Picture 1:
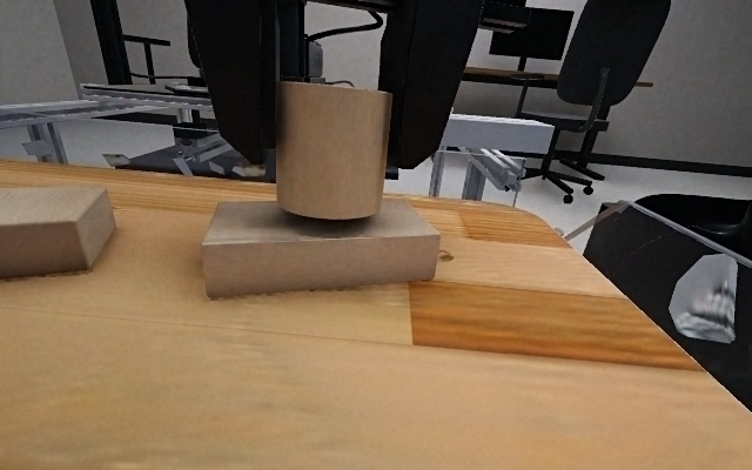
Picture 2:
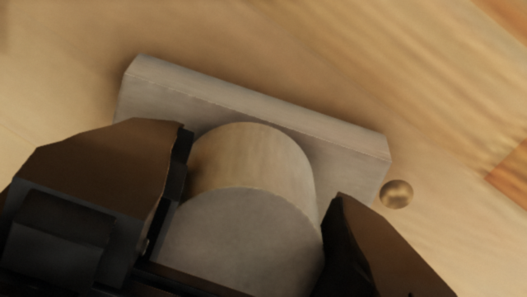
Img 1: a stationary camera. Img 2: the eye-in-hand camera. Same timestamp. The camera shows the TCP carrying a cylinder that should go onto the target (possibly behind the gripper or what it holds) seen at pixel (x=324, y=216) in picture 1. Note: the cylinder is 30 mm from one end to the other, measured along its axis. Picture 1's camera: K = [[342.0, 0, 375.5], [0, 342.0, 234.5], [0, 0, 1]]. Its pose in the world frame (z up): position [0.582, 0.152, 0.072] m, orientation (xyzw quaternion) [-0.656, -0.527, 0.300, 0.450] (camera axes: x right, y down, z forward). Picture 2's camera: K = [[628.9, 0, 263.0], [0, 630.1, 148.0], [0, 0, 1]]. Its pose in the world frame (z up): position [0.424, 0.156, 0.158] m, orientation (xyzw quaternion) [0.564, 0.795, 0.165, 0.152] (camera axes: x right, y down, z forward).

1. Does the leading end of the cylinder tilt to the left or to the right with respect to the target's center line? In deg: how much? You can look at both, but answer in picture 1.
1.0° left
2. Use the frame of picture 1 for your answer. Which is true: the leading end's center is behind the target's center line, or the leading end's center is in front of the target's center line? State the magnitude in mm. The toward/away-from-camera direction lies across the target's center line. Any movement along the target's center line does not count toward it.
0.5 mm behind
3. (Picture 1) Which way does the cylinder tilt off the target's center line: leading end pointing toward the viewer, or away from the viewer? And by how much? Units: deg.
3.8° toward
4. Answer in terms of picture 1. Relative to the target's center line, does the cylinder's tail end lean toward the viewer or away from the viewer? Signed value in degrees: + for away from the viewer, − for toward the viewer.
3.8
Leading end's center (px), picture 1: [330, 203]
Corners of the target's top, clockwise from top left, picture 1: [217, 201], [406, 198], [442, 233], [198, 244]
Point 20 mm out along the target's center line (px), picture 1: [326, 146]
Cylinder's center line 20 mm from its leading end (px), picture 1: [333, 129]
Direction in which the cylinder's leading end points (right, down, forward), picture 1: [-0.09, 0.93, 0.35]
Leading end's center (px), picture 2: [245, 185]
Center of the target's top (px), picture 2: [240, 175]
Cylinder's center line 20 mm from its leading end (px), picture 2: [241, 232]
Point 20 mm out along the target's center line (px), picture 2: [230, 224]
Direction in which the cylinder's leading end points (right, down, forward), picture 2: [0.01, -0.39, 0.92]
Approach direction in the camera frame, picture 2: [0.06, -0.43, 0.90]
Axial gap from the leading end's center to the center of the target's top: 4.0 mm
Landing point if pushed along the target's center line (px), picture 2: [247, 176]
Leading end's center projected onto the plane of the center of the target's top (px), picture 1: [330, 216]
